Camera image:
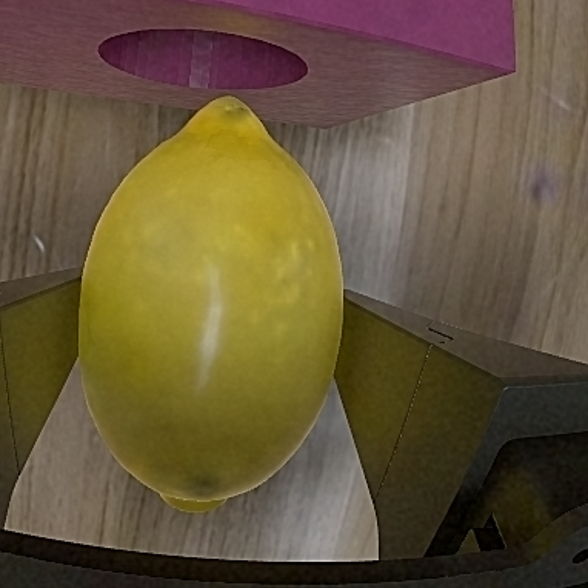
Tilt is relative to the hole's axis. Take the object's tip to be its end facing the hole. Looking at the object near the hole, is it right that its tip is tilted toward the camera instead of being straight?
Yes
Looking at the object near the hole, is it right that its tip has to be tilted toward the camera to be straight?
No
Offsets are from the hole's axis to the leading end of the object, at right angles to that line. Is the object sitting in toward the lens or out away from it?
out
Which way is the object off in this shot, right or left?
It's off to the right.
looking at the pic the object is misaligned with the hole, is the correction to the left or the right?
to the left
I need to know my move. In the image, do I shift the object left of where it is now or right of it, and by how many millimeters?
Left of it, 6.2 mm
